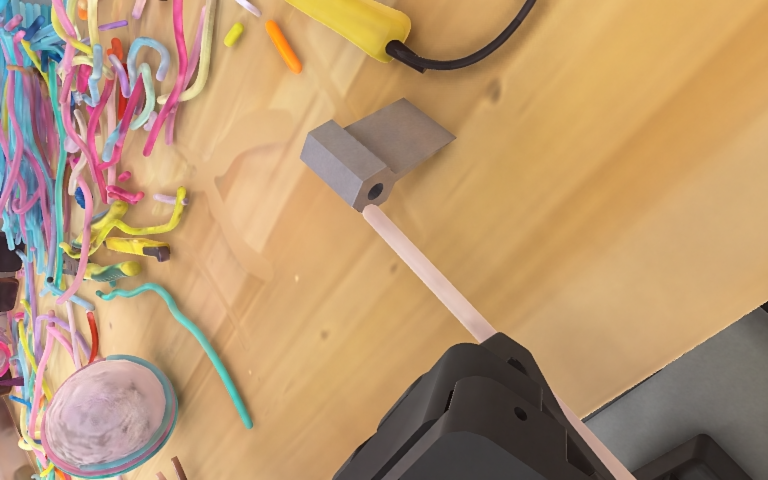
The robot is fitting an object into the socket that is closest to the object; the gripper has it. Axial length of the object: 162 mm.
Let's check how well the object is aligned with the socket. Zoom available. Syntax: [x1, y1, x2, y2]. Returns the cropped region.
[320, 160, 420, 260]
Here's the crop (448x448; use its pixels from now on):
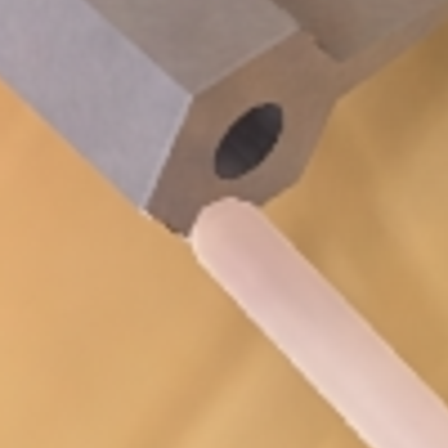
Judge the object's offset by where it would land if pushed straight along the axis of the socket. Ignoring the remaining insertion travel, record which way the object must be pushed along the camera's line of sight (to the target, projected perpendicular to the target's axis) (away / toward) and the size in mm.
Away, 4.0 mm
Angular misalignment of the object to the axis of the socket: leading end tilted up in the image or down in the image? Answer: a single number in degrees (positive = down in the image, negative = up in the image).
-4
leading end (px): [208, 213]
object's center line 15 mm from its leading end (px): [302, 314]
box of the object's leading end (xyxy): [182, 188, 233, 238]
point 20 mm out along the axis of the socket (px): [383, 261]
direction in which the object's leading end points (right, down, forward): [-0.62, -0.67, 0.41]
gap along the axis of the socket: 4.3 mm
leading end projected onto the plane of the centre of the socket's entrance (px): [180, 188]
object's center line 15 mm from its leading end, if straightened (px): [308, 306]
